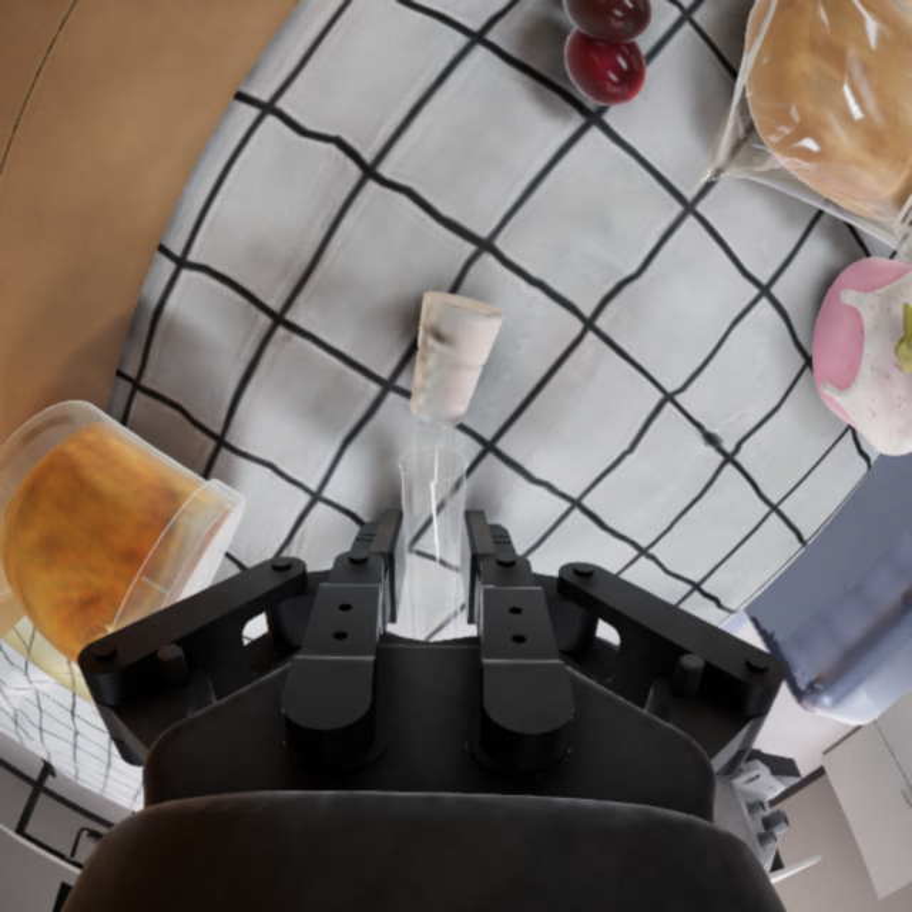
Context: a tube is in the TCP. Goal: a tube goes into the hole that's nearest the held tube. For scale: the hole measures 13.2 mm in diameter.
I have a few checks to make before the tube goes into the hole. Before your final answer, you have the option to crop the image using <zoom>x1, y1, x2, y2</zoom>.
<zoom>330, 350, 520, 540</zoom>
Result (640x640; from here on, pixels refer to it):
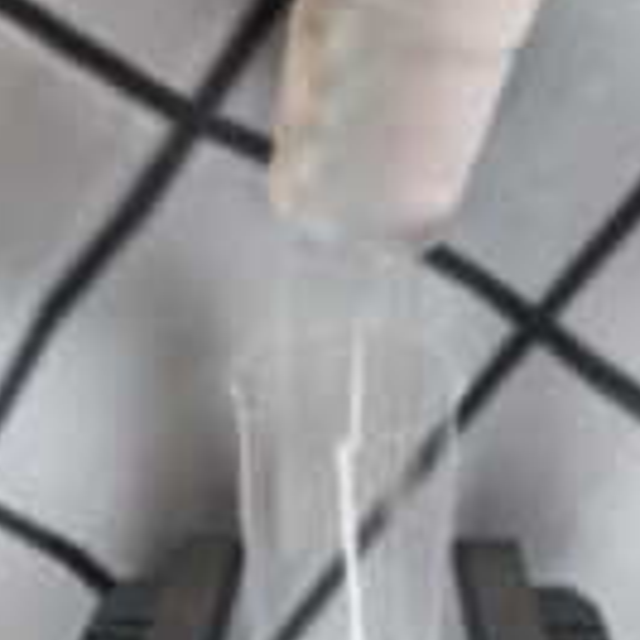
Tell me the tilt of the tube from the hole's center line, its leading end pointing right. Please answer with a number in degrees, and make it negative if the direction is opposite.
-12.6
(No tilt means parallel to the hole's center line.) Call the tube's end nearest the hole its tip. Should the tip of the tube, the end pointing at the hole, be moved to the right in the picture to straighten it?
Yes
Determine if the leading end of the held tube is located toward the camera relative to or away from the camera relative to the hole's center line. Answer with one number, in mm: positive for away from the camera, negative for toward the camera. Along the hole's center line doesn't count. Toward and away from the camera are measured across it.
2.8
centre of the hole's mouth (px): (355, 215)
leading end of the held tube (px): (349, 243)
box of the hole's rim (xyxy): [276, 181, 434, 252]
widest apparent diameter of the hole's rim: 163 px
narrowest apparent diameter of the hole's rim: 60 px
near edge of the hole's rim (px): (348, 247)
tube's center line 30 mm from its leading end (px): (348, 542)
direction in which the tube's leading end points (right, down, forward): [0.02, -0.89, -0.45]
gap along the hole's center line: 3.7 mm
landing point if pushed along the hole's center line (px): (359, 203)
